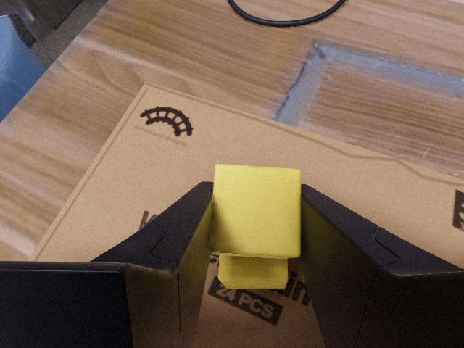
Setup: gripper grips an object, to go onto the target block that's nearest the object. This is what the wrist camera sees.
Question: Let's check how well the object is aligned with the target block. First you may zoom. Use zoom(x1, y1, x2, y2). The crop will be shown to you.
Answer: zoom(130, 150, 310, 330)
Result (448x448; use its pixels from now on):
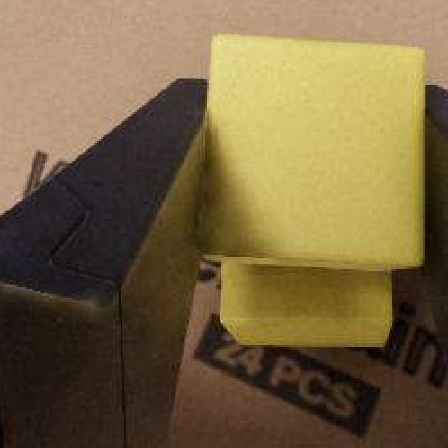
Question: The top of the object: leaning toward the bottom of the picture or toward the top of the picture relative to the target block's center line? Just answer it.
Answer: Down
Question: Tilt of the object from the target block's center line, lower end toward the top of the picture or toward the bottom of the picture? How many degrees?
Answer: Up, 10°
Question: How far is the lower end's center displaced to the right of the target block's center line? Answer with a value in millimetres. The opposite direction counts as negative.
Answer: -0.5
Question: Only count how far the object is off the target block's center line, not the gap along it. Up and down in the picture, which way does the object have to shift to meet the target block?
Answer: Down
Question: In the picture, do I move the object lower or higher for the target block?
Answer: Move it lower in the picture.
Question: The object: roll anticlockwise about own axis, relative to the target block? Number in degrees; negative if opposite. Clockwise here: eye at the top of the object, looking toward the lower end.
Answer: -2
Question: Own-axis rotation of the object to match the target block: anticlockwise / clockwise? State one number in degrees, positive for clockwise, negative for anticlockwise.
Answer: -2
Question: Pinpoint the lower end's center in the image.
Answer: [296, 174]
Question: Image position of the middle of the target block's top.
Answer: [305, 238]
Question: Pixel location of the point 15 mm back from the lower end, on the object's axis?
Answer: [306, 158]
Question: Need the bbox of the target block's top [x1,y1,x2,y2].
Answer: [217, 157, 394, 327]
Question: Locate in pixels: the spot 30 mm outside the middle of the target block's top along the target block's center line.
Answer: [293, 179]
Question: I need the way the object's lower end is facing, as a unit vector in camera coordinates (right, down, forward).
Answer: [-0.04, 0.26, 0.97]
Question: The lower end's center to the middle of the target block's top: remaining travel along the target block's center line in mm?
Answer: Can't tell exactly when looking along the axis: about 2 to 16 mm. A side view would settle it.
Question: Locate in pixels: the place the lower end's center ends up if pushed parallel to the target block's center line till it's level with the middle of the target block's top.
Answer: [300, 197]
